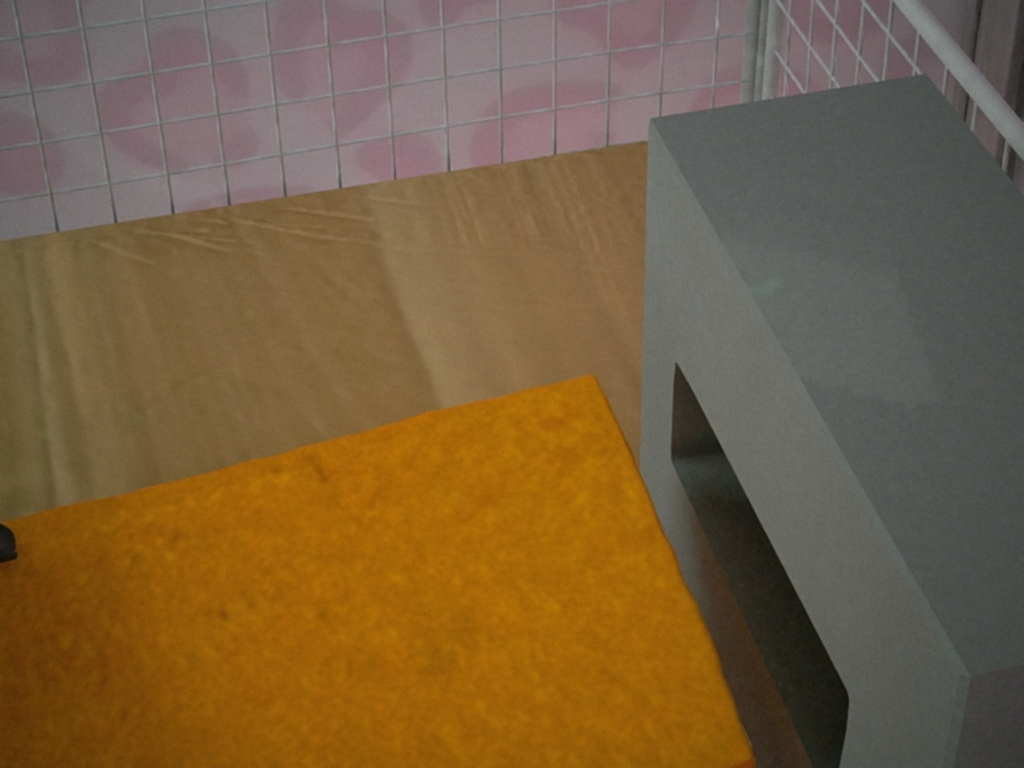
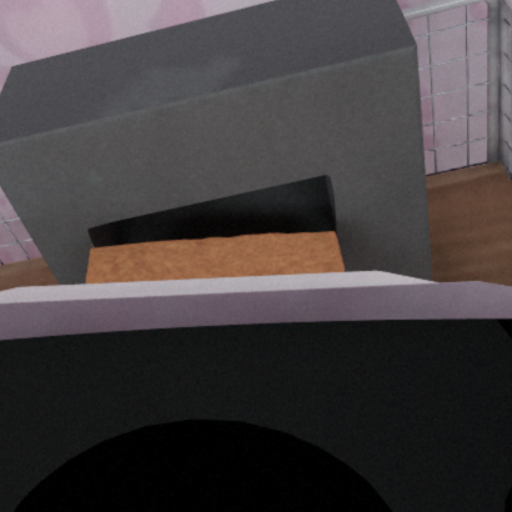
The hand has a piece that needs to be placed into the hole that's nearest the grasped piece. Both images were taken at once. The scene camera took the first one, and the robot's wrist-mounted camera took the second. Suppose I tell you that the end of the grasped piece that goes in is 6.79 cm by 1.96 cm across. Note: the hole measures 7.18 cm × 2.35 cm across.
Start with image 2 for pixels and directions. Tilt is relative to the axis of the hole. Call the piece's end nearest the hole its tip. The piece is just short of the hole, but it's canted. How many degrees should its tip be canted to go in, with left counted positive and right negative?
-2°
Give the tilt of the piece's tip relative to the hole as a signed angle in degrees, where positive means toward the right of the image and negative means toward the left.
-2°
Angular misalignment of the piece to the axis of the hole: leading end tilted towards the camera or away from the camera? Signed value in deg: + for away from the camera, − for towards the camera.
-5
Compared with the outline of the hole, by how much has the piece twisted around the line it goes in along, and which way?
Clockwise, 12°.
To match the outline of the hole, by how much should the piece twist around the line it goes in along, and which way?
Anticlockwise, 12°.
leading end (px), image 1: (679, 580)
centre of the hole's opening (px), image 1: (749, 568)
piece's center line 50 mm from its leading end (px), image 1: (338, 672)
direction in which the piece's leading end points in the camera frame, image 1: [0.96, -0.24, 0.13]
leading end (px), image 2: (213, 255)
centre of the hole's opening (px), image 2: (214, 232)
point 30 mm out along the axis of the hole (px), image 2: (214, 307)
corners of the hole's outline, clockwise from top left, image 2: (83, 226), (329, 174), (341, 236), (112, 281)
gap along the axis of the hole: 10 mm
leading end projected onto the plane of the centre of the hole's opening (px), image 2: (213, 231)
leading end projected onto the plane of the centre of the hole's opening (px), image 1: (749, 566)
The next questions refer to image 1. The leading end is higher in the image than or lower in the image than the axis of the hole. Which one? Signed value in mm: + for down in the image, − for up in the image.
0
